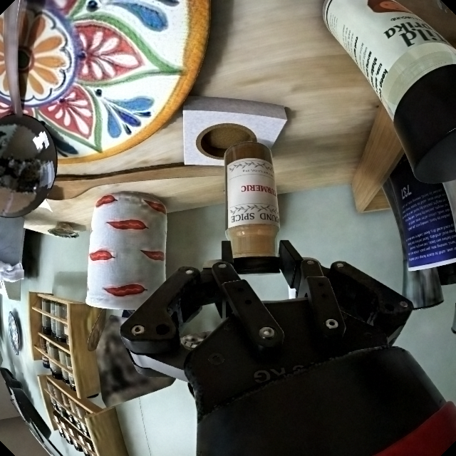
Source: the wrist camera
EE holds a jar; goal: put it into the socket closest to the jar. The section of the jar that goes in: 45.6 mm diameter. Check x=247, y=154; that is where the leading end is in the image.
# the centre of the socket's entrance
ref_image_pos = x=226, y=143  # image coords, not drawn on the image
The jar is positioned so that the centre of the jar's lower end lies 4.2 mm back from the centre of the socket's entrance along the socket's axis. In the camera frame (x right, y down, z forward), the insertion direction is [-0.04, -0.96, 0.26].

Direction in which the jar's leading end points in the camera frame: [-0.02, -0.97, 0.26]
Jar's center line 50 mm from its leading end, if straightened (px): x=252, y=202
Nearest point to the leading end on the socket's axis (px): x=226, y=147

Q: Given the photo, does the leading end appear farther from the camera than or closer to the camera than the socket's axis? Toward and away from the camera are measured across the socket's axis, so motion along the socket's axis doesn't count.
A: Farther
